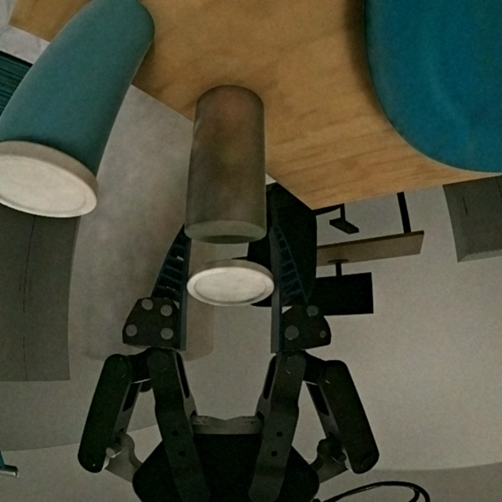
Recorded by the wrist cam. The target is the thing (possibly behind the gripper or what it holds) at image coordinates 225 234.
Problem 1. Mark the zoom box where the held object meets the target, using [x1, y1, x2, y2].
[160, 180, 320, 340]
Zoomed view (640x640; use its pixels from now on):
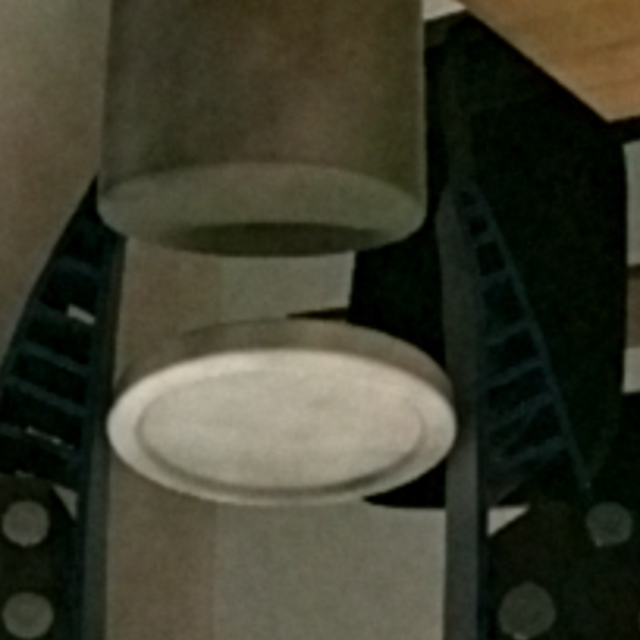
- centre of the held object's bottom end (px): [282, 406]
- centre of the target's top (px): [261, 219]
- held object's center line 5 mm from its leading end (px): [282, 442]
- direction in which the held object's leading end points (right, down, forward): [-0.03, -0.83, 0.56]
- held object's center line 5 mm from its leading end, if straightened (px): [282, 446]
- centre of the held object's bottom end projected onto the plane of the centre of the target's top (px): [283, 242]
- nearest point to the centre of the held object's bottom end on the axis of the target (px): [259, 397]
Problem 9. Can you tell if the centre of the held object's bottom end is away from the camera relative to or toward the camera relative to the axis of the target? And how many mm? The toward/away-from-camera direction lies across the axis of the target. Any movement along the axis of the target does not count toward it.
away, 10.3 mm
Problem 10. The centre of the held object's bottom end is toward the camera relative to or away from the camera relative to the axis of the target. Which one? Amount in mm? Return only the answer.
away, 10.3 mm
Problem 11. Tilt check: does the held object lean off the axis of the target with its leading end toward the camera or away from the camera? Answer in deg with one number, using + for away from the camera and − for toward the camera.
+22
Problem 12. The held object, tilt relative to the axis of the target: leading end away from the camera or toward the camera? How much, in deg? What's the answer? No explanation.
away, 22 degrees
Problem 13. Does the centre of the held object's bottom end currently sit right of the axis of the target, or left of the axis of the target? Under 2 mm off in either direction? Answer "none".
right
